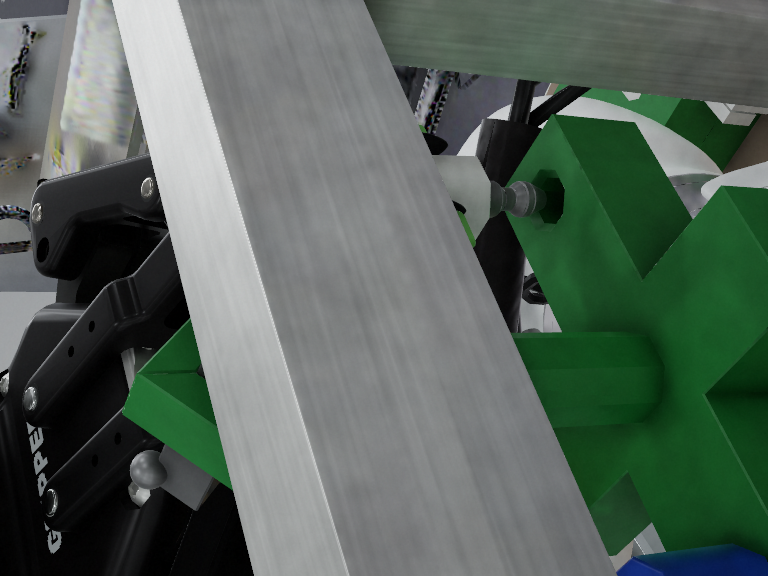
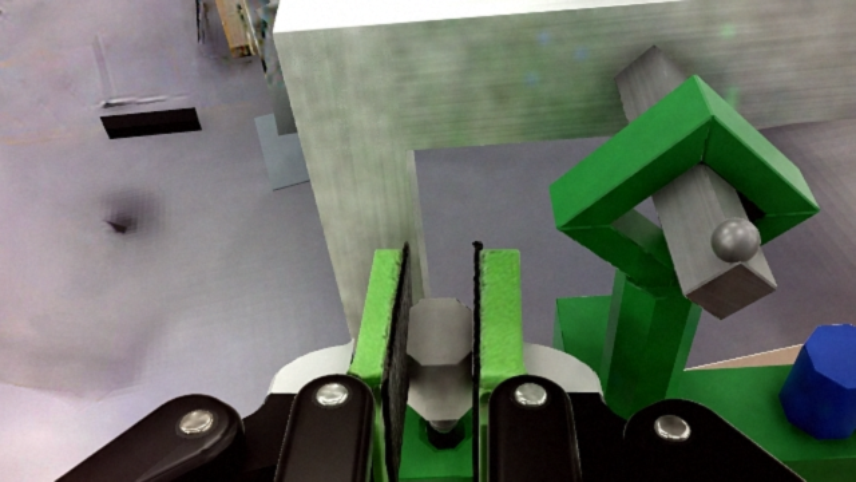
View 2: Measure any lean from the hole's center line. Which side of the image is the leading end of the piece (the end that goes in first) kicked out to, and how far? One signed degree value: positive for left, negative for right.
2°
